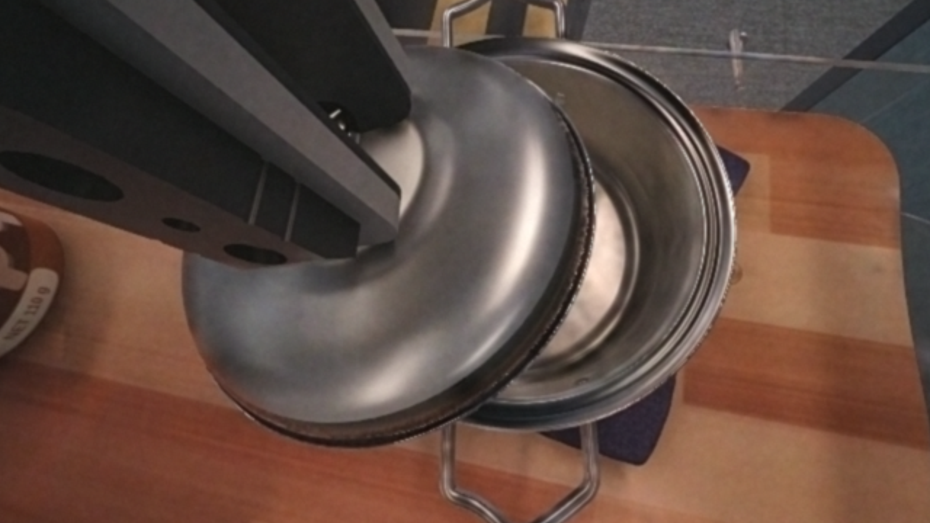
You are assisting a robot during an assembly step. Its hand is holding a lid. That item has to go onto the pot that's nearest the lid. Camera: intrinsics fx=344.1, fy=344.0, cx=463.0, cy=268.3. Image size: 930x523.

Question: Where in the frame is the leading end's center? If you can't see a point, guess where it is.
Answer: x=371, y=212
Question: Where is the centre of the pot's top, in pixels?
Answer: x=510, y=209
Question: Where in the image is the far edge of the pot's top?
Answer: x=446, y=59
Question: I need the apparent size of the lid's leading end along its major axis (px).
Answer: 438
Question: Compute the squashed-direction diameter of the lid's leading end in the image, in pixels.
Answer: 352
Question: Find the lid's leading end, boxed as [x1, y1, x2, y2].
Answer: [192, 55, 594, 448]
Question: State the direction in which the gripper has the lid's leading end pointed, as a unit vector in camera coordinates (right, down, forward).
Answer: [0.23, 0.35, 0.91]
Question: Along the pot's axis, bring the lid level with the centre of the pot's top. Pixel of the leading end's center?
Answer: x=387, y=229
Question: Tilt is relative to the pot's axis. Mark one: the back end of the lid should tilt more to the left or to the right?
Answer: right
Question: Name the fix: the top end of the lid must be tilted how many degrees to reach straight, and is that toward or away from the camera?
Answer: 10 degrees toward the camera
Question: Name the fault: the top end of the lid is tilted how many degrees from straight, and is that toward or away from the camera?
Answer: 10 degrees away from the camera
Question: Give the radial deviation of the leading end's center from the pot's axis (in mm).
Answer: 30.5
